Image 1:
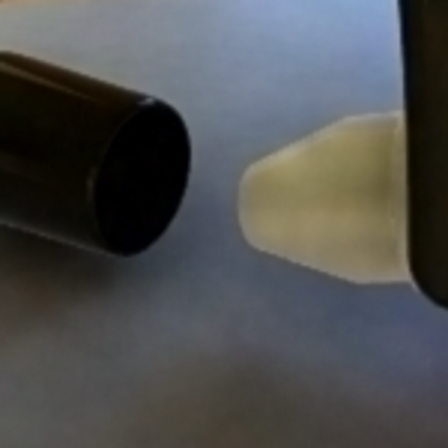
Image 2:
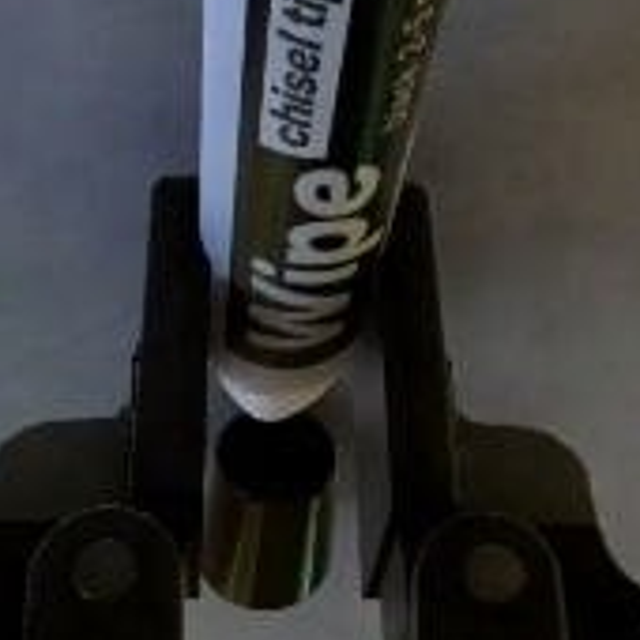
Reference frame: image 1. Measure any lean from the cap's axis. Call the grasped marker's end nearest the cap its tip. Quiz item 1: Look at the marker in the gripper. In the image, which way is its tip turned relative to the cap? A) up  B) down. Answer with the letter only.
B
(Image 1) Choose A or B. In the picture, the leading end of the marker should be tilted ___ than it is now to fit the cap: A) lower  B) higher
B
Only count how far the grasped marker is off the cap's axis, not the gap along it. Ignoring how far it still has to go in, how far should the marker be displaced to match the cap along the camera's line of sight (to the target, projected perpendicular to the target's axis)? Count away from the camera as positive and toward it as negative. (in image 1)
-1.7 mm
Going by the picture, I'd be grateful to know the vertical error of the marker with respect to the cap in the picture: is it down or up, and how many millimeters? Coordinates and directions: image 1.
Up, 0.8 mm
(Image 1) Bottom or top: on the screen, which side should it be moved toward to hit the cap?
bottom
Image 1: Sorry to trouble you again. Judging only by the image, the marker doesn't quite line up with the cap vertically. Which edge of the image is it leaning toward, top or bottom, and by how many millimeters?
Top, 0.8 mm
